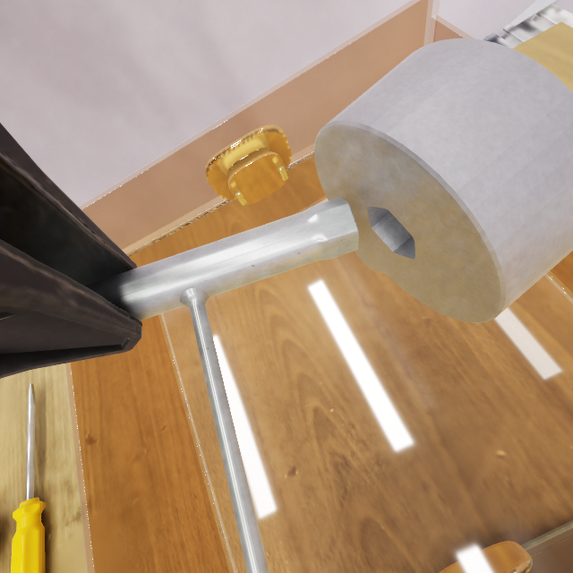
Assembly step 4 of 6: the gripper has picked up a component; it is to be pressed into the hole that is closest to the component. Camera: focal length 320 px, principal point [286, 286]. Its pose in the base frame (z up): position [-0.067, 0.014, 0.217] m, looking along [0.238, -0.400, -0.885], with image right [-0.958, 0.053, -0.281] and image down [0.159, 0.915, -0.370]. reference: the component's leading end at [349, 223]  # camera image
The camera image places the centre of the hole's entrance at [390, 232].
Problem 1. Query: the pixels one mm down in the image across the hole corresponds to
3.3

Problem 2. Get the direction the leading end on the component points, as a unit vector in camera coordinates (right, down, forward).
[0.95, -0.32, 0.00]

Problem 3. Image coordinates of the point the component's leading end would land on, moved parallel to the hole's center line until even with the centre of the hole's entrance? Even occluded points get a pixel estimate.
[368, 206]

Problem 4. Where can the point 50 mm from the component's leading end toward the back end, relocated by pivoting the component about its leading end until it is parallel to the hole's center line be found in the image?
[220, 331]

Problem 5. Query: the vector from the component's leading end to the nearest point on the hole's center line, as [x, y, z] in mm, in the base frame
[-5.1, 7.5, -4.7]

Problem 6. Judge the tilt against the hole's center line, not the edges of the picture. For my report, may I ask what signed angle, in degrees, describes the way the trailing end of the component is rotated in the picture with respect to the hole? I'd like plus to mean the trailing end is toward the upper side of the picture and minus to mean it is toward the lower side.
+22°

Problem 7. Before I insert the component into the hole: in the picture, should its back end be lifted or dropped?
Dropped

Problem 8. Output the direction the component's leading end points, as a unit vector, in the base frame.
[-0.96, -0.24, -0.14]
